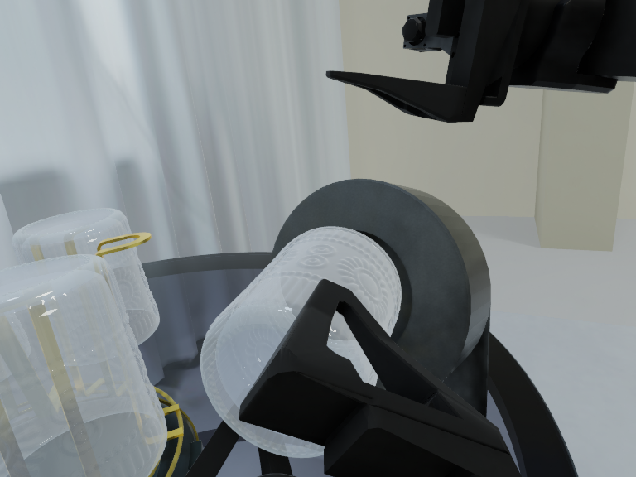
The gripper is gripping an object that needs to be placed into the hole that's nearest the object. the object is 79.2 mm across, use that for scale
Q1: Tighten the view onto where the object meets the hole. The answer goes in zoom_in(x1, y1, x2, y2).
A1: zoom_in(210, 170, 490, 450)
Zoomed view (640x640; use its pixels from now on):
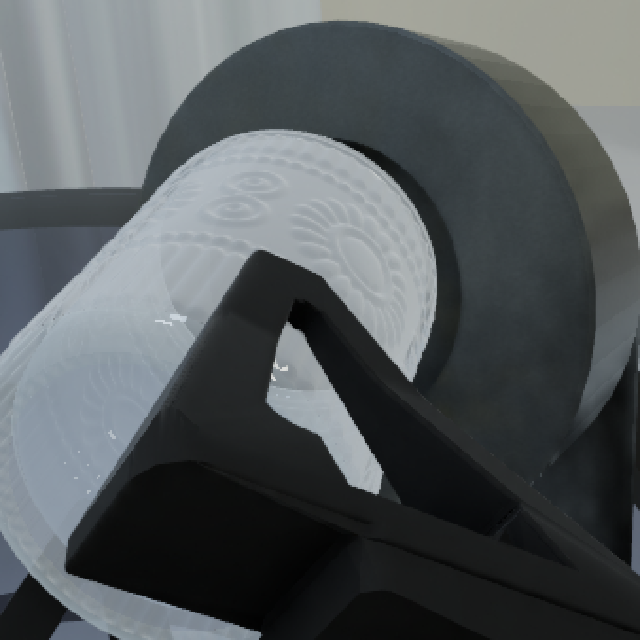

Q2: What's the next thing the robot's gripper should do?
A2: Swing the object's back end 21 degrees up in the image and 12 degrees away from the camera, pivoting on its leading end. Shift the object 6 mm down in the image and 2 mm away from the camera. Then guide it straight in.

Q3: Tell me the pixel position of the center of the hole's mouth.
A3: [323, 282]

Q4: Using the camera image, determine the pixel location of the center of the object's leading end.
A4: [288, 268]

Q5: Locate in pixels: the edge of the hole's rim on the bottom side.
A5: [360, 427]

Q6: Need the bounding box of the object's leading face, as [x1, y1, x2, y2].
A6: [153, 128, 437, 396]

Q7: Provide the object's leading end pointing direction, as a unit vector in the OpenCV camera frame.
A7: [0.29, -0.30, 0.91]

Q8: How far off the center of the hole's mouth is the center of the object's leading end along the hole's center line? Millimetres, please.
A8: 20 mm

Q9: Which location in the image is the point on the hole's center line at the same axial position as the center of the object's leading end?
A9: [286, 291]

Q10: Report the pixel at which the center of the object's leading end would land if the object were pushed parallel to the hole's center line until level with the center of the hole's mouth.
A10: [325, 260]

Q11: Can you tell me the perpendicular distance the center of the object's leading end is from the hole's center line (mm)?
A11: 6
